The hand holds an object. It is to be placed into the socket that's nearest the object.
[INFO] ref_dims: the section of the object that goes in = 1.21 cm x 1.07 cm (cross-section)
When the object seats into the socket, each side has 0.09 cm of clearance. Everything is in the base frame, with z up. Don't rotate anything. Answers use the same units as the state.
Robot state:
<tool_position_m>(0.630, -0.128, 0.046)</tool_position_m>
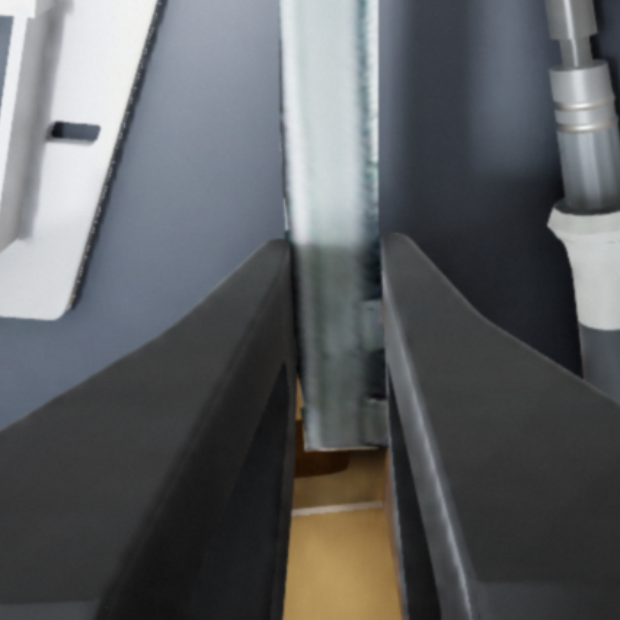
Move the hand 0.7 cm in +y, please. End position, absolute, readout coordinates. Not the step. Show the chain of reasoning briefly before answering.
Now at (0.630, -0.128, 0.046)
Move by (0.000, 0.007, 0.000)
x: 0.630 + 0.000 = 0.630
y: -0.128 + 0.007 = -0.121
z: 0.046 + 0.000 = 0.046
Answer: (0.630, -0.121, 0.046)
